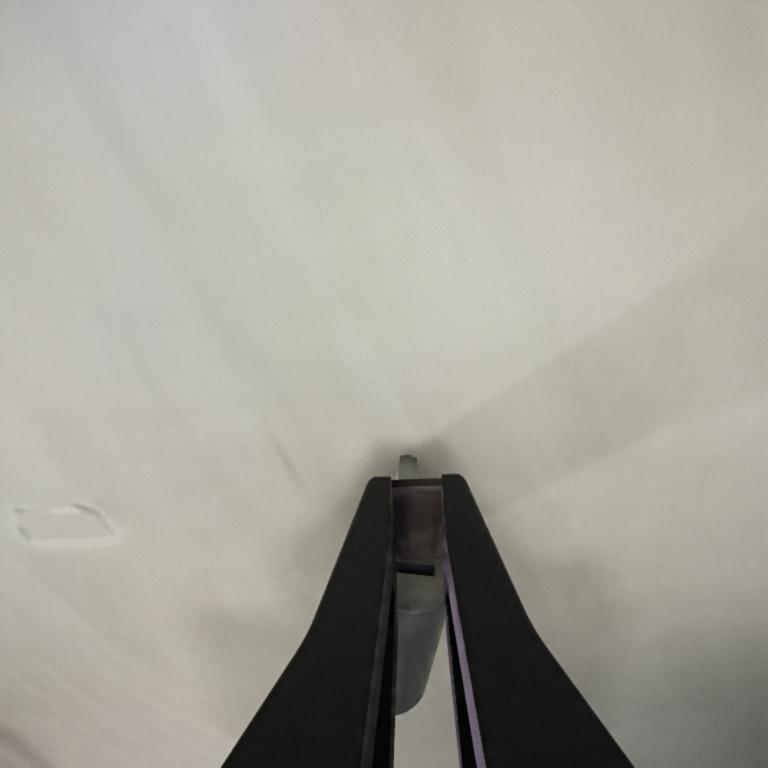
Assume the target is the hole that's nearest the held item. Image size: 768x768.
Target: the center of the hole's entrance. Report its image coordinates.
x=407, y=568
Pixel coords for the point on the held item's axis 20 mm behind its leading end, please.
x=414, y=483
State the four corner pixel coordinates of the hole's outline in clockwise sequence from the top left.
x=379, y=559, x=435, y=565, x=435, y=576, x=378, y=570
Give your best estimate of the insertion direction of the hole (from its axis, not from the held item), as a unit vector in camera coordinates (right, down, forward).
[-0.12, 0.79, 0.61]
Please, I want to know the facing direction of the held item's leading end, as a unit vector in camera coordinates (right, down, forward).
[0.08, 0.71, 0.70]
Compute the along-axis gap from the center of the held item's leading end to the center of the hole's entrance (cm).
0.4 cm
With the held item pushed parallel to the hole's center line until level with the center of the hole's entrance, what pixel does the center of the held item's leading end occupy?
x=417, y=569
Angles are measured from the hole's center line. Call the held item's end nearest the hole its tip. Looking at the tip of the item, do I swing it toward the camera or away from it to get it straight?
Toward
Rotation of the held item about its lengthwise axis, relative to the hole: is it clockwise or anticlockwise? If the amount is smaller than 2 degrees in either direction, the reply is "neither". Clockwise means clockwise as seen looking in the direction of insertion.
neither
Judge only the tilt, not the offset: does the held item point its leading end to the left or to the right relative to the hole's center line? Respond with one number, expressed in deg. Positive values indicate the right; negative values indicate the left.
10
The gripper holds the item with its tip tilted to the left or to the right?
The tip is tilted to the right.
